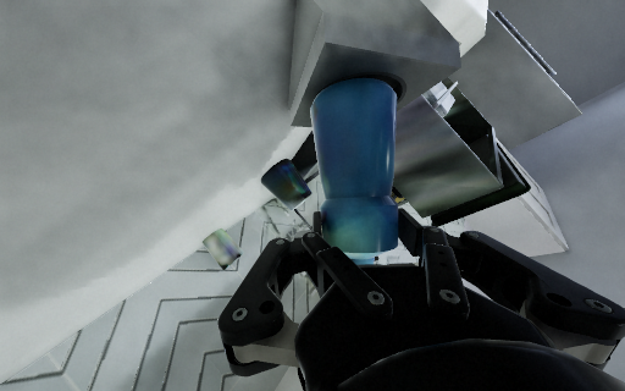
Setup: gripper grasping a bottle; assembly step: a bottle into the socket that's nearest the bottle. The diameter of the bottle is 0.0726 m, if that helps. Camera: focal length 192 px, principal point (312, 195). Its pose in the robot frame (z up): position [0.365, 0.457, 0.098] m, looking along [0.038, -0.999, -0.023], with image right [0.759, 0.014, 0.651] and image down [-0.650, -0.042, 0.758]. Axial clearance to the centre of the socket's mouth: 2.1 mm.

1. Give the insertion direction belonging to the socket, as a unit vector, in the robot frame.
[0.61, 0.00, -0.79]
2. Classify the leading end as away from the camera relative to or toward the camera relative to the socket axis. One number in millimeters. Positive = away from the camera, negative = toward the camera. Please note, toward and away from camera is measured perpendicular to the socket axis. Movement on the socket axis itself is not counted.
-5
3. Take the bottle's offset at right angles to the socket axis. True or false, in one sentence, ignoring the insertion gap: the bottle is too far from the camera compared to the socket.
False, it is not too far from the camera.
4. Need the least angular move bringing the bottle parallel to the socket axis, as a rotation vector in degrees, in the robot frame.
[0, 0, 0]
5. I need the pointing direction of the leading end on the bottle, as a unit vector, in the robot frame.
[0.61, 0.01, -0.79]
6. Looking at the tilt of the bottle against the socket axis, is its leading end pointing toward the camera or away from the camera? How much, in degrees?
0°
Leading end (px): (351, 102)
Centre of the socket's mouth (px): (357, 102)
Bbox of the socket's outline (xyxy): [316, 74, 402, 119]
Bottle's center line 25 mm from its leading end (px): (353, 130)
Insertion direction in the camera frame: [-0.06, -1.00, 0.04]
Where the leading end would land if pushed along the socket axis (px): (351, 100)
